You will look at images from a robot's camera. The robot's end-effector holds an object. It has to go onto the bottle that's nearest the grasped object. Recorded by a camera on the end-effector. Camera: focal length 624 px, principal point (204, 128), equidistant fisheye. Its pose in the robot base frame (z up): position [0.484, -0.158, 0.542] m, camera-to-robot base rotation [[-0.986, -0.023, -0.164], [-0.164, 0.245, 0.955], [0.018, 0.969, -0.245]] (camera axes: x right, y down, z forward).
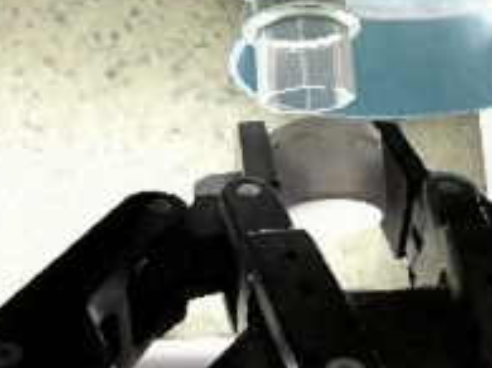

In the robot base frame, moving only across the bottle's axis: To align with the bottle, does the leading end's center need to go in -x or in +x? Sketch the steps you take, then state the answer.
Move right ≈ -3.3 mm, along [-0.94, -0.35, 0.00]
Move away from the camera ≈ -0.1 mm, along [-0.35, 0.94, 0.00]
x: -3.3 × -0.94 + -0.1 × -0.35 = 3.1 mm
Final answer: +x

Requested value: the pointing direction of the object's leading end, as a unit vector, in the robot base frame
[-0.06, 0.19, -0.98]

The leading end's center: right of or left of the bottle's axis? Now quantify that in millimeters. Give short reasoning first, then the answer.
Leading end at (321, 141), bottle at (307, 101)
Gap along the axis ≈ 11.5 mm
Pushed straight on, it lands at (319, 100)
Its miss has a component of 12.0 px right
Scale that way ≈ 3.68 px/mm
Offset = 12.0 / 3.68 = 3.3 mm
Final answer: right, 3.3 mm

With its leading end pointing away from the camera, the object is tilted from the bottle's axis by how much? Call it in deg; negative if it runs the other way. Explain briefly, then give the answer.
If it were straight, the object would be seen about 77° from end-on
It's seen about 66° from end-on
Its tail end leans 77 - 66 = 11° toward the camera, so its leading end points away from the camera
Final answer: +11

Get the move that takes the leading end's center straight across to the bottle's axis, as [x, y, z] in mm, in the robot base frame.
[3.1, 1.1, 0.0]

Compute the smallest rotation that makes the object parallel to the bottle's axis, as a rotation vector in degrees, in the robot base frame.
[-11, -3, 0]

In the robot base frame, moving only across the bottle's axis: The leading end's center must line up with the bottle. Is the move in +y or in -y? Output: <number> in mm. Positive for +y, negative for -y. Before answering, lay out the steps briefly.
Move right ≈ -3.3 mm, along [-0.94, -0.35, 0.00]
Move away from the camera ≈ -0.1 mm, along [-0.35, 0.94, 0.00]
y: -3.3 × -0.35 + -0.1 × 0.94 = 1.1 mm
Final answer: +1.1

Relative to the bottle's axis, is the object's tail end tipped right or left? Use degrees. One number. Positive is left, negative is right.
-1
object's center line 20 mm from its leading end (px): (326, 213)
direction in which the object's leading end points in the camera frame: [0.01, -0.90, 0.43]
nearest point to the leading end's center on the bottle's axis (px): (309, 142)
